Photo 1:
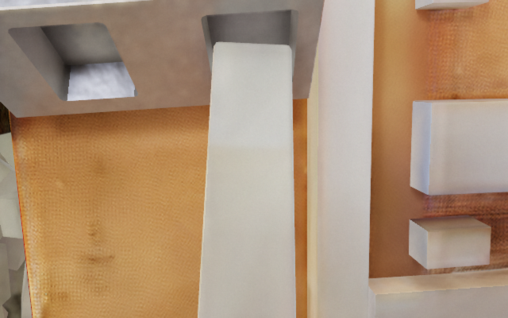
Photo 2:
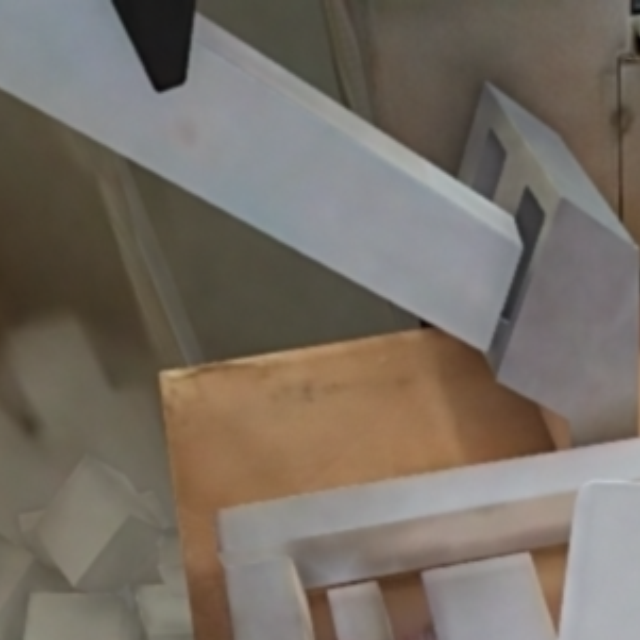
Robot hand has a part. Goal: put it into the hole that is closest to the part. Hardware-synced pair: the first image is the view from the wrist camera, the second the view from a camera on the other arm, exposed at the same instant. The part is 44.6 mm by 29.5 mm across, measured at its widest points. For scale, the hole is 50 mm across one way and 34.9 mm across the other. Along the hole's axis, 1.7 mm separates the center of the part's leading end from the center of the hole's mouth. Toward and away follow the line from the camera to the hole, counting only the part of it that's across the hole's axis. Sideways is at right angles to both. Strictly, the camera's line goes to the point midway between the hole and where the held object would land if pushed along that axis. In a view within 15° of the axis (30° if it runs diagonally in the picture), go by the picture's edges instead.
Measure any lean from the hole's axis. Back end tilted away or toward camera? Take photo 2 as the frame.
away

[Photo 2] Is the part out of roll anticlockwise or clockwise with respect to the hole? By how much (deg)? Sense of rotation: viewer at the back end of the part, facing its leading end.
clockwise, 5 degrees

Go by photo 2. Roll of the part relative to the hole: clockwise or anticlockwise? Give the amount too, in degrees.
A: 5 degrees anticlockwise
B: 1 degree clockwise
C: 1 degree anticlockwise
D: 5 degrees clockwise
D

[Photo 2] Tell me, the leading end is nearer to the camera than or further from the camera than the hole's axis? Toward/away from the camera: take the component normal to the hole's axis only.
further

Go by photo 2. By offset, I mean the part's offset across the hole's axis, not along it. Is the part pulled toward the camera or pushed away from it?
pushed

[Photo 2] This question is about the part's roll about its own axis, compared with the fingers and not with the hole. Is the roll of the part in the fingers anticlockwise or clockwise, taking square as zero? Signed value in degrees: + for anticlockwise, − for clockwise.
-1

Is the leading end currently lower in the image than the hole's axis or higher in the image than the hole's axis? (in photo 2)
lower

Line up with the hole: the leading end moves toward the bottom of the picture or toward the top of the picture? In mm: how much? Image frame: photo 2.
up, 9.9 mm

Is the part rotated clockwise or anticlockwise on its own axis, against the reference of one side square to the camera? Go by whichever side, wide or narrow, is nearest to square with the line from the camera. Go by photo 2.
clockwise
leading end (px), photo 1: (250, 73)
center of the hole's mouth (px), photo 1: (251, 55)
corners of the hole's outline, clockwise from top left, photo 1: (200, 15), (299, 9), (292, 86), (214, 91)
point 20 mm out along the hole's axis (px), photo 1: (254, 98)
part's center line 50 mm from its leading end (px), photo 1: (247, 187)
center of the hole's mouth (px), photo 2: (513, 264)
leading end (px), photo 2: (500, 287)
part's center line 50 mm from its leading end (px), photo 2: (395, 225)
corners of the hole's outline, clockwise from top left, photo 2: (526, 182), (546, 215), (501, 343), (484, 309)
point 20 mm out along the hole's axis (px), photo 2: (473, 240)
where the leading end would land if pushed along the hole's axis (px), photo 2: (504, 289)
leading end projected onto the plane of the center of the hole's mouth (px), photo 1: (250, 70)

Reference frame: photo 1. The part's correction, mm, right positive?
1.1 mm

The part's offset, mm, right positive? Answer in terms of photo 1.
-1.1 mm

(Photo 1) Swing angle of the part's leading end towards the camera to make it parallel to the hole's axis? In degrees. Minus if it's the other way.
-1
